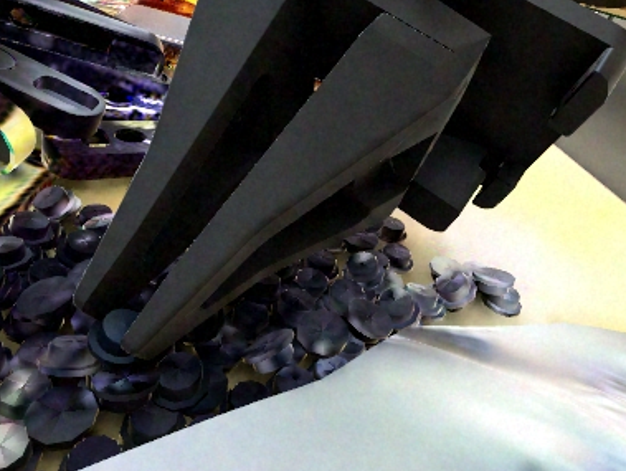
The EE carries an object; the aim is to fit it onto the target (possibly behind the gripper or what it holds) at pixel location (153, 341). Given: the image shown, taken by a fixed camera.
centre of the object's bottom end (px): (119, 341)
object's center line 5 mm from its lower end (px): (125, 325)
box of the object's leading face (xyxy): [86, 316, 149, 367]
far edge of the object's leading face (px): (122, 317)
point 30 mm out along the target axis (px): (163, 234)
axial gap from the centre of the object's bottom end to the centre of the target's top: 6 mm
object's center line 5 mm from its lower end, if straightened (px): (119, 323)
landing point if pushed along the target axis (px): (118, 361)

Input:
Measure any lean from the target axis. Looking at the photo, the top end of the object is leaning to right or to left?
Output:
right

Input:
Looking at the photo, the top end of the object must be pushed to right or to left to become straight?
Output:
left

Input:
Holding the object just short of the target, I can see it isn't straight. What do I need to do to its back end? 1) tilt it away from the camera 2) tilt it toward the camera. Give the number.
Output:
1

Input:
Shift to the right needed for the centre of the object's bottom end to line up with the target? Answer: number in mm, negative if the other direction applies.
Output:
7

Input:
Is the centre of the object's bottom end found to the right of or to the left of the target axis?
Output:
left

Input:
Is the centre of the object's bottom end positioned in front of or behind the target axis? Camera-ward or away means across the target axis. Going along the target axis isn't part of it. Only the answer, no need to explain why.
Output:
in front

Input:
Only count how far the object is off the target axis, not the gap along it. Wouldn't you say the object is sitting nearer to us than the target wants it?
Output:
Yes
